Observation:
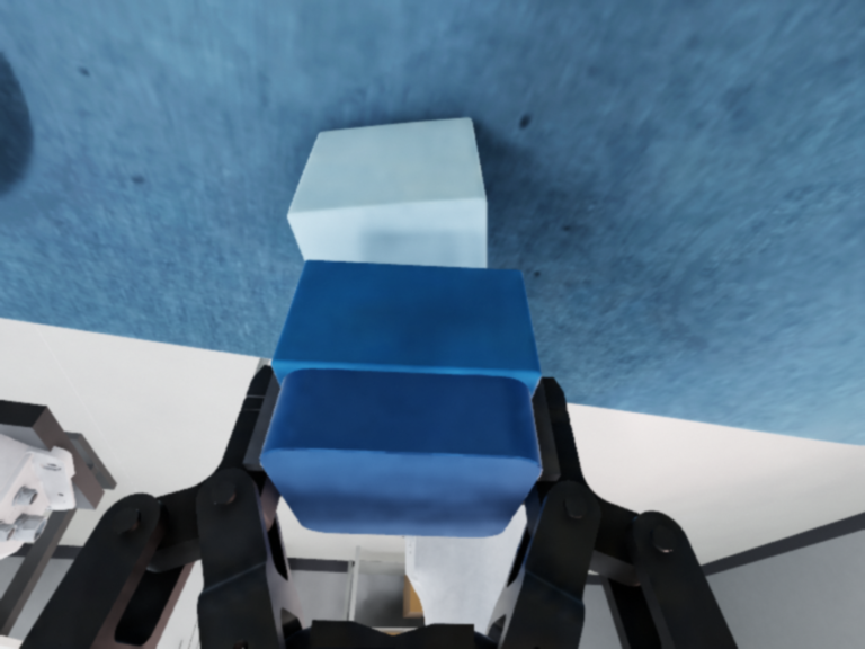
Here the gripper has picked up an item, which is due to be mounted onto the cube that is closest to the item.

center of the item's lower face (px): (413, 334)
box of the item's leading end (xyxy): [303, 258, 523, 387]
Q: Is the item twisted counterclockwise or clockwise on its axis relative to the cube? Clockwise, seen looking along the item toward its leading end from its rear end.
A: clockwise
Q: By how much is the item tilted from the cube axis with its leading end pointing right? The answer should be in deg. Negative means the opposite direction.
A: 2
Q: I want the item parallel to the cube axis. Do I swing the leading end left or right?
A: left
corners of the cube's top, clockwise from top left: (287, 218), (488, 201), (486, 339), (339, 349)
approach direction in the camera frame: [-0.01, -0.74, 0.68]
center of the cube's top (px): (401, 287)
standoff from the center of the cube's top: 26.1 mm
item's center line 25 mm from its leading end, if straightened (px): (411, 397)
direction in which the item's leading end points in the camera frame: [0.02, -0.75, 0.66]
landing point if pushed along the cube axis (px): (414, 283)
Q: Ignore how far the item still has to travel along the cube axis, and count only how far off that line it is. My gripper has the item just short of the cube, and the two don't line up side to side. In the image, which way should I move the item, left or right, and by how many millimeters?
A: Left, 4.9 mm
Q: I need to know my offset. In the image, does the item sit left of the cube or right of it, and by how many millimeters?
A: Right of it, 4.9 mm
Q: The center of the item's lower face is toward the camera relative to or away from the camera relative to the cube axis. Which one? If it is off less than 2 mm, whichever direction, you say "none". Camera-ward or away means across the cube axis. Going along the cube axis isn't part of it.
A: toward
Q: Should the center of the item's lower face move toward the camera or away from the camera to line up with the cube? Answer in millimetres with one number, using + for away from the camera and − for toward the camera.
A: 2.8
